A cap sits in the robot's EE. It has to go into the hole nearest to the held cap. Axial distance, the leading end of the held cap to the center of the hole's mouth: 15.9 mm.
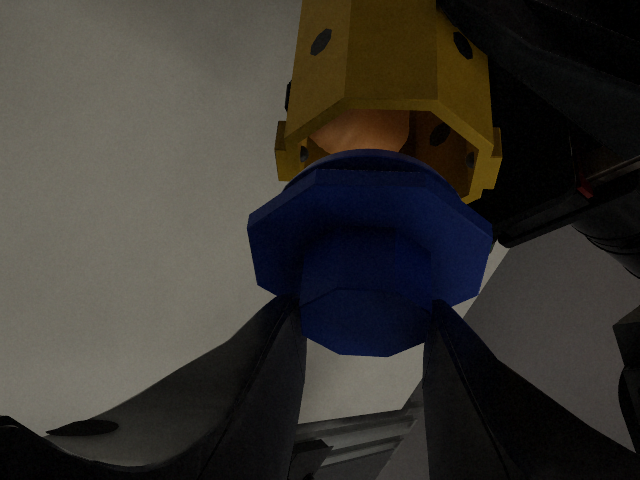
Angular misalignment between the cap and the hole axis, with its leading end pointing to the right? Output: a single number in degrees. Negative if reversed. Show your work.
Leading end at [370, 206]
20 mm back along its center line: [366, 285]
If it were straight, that would be at [366, 289]
The difference has a component of 0.1 px to the right
At about 5.17 px/mm, that's 0.1 / 5.17 = 0.0 mm
Its tail end leans asin(0.0 / 20) = 0° that way
Answer: 0
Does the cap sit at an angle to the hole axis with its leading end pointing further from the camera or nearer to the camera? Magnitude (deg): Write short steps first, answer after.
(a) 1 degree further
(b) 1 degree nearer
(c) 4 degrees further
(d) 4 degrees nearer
If it were straight, the cap would be seen about 54° from end-on
It's seen about 50° from end-on
Its tail end leans 54 - 50 = 4° nearer to the camera, so its leading end points further from the camera
Answer: c
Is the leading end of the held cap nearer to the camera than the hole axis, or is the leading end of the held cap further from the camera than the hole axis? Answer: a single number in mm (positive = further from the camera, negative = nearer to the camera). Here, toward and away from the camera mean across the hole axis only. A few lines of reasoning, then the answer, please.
Leading end at [370, 206], hole at [385, 169]
Gap along the axis ≈ 15.9 mm
Pushed straight in, it lands at [372, 147]
Its miss has a component of 21.5 px nearer to the camera
Scale that way ≈ 2.83 px/mm
Offset = 21.5 / 2.83 = 7.6 mm
Answer: -7.6
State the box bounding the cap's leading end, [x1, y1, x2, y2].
[284, 145, 457, 256]
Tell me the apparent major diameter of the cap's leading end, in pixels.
172
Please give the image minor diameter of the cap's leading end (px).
111
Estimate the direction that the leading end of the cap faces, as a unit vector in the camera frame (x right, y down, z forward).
[0.08, -0.79, 0.60]
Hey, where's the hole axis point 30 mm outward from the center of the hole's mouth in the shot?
[381, 283]
